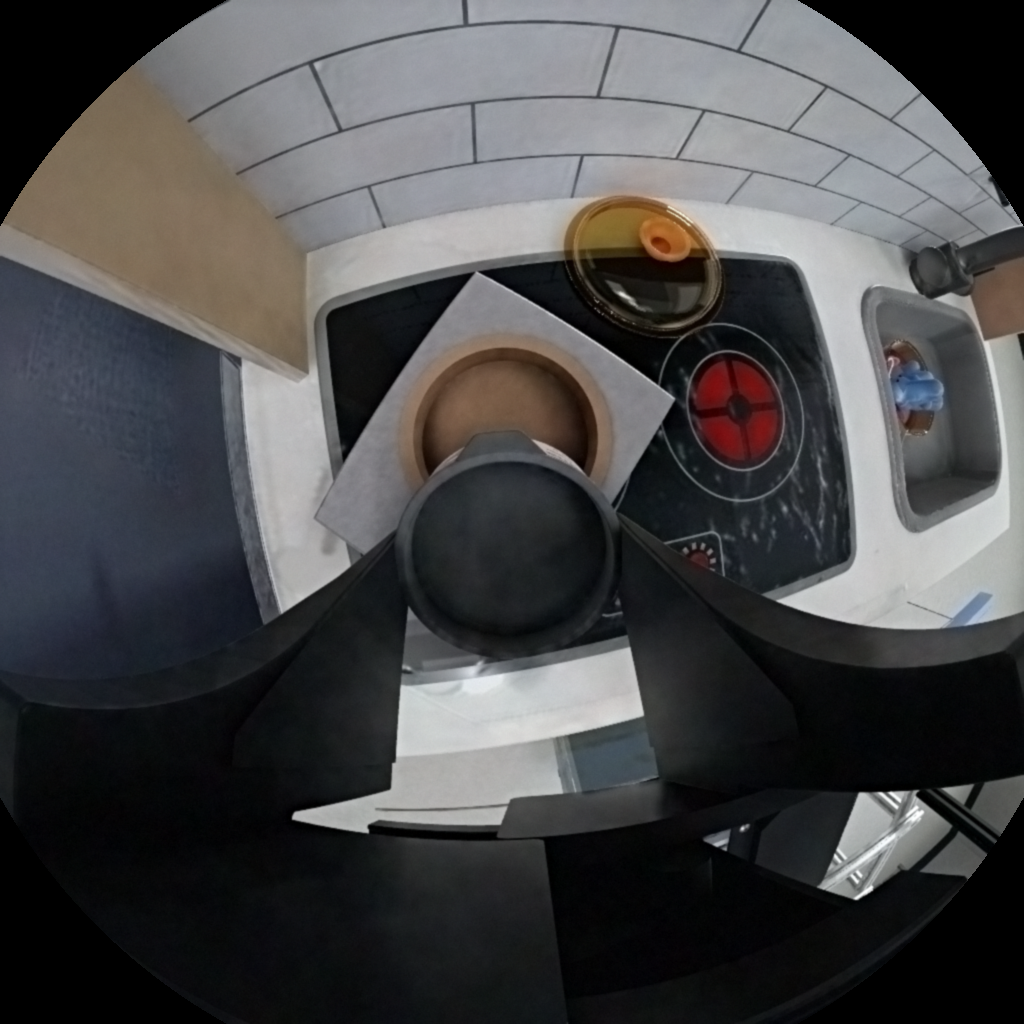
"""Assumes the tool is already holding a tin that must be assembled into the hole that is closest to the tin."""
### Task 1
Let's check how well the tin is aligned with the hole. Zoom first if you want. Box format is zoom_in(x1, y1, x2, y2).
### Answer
zoom_in(200, 250, 740, 790)
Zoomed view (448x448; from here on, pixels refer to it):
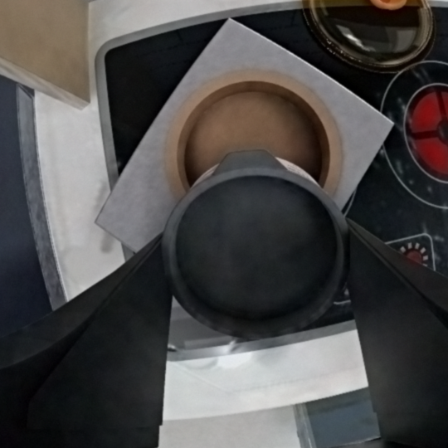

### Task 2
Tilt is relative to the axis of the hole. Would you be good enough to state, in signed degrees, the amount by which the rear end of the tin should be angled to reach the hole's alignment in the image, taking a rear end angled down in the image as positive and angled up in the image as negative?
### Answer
-14.4°

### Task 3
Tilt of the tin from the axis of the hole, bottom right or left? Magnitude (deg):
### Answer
Right, 0.3°

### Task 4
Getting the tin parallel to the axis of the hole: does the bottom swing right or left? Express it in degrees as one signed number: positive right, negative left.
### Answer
-0.3

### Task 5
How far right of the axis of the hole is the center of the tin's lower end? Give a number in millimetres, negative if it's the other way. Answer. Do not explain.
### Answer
0.9

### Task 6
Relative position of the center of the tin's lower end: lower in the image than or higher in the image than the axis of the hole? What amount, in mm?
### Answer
Lower, 33.3 mm

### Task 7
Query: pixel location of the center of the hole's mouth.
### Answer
(253, 154)

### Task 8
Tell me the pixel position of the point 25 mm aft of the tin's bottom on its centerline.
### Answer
(256, 259)

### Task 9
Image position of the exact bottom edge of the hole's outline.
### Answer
(253, 232)

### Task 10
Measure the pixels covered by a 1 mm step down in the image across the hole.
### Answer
2.3

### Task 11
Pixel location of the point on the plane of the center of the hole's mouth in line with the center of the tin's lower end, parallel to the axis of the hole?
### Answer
(255, 230)

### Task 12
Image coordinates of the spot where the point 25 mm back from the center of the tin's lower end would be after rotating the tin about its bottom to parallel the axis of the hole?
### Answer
(256, 241)
